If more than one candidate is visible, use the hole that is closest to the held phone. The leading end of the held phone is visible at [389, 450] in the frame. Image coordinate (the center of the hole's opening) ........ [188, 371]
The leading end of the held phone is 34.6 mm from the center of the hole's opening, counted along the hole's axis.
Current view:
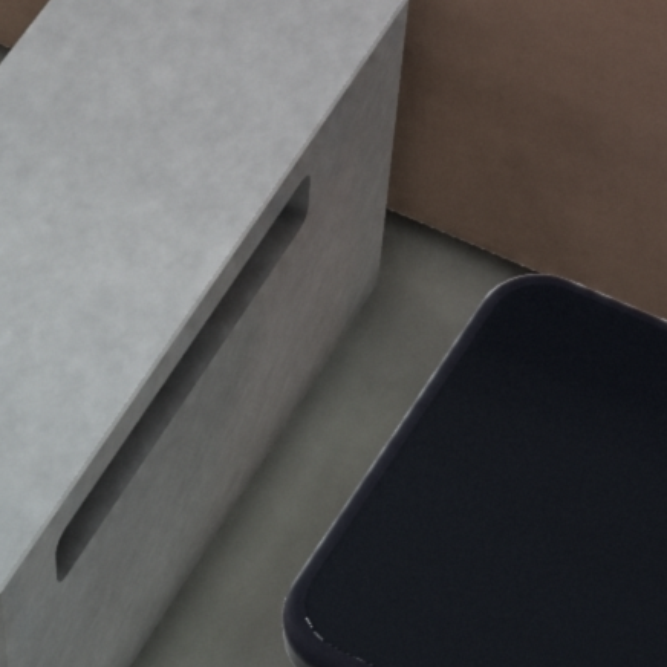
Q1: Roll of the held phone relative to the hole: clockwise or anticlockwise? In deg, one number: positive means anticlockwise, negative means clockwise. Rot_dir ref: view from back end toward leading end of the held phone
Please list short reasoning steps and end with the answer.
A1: Across its leading end, its midline runs from [273, 622] to [496, 290]
Matched to the hole, that would run from [273, 618] to [496, 294]
So it's rolled about 2° anticlockwise
Answer: +2

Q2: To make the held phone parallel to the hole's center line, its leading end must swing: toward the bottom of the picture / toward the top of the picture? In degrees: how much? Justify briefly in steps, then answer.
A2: Leading end at [389, 450]
30 mm back along its center line: [569, 532]
If it were straight, that would be at [572, 535]
The difference has a component of 1.2 px toward the top of the picture
At about 6.87 px/mm, that's 1.2 / 6.87 = 0.2 mm
Its back end leans asin(0.2 / 30) = 0° that way
Answer: 0°

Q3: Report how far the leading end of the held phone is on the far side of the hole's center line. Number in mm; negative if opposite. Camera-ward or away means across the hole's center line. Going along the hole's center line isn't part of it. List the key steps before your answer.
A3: Leading end at [389, 450], hole at [188, 371]
Gap along the axis ≈ 34.6 mm
Pushed straight in, it lands at [186, 357]
Its miss has a component of 7.7 px nearer to the camera
Scale that way ≈ 1.78 px/mm
Offset = 7.7 / 1.78 = 4.3 mm
Answer: -4.3

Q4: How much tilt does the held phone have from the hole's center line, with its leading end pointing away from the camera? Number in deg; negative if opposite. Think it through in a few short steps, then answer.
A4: If it were straight, the held phone would be seen about 79° from end-on
It's seen about 73° from end-on
Its back end leans 79 - 73 = 6° nearer to the camera, so its leading end points further from the camera
Answer: +6

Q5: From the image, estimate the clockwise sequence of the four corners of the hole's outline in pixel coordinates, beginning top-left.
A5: [311, 166], [307, 218], [57, 589], [54, 543]

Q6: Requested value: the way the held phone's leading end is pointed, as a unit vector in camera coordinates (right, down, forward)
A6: [-0.85, -0.40, 0.35]

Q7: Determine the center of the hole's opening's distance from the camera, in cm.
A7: 43.4 cm
